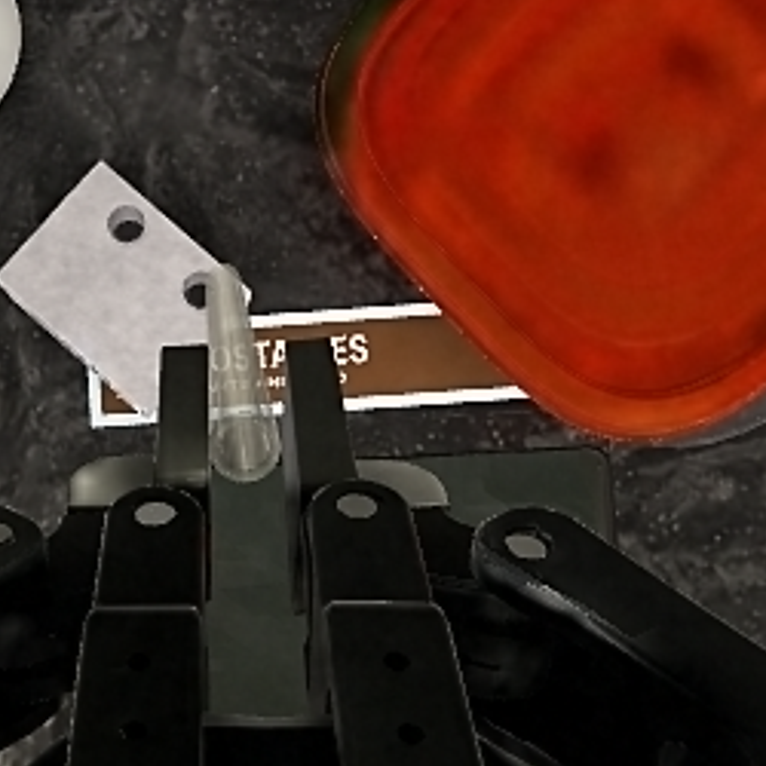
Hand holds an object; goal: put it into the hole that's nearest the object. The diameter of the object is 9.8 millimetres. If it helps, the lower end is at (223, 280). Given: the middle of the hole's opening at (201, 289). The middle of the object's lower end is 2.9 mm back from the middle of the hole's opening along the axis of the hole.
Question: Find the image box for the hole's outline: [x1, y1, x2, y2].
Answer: [182, 271, 220, 308]
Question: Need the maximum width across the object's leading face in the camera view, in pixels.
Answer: 34
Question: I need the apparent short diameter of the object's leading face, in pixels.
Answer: 33
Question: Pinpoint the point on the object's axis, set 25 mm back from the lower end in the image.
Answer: (224, 290)
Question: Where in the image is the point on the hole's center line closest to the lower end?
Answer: (201, 288)
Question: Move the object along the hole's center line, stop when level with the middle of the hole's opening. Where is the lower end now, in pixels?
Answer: (223, 282)
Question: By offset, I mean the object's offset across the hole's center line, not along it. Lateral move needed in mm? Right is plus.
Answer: -6.4 mm
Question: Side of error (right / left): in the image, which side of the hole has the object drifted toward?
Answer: Right
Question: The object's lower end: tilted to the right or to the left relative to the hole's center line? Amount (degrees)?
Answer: 0.7° right
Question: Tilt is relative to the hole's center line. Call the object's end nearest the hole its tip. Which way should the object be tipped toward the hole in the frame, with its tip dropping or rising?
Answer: dropping
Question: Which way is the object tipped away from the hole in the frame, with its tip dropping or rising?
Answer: rising
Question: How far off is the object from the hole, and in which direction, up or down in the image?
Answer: 2.1 mm up
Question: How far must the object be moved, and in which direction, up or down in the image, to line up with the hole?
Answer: 2.1 mm down
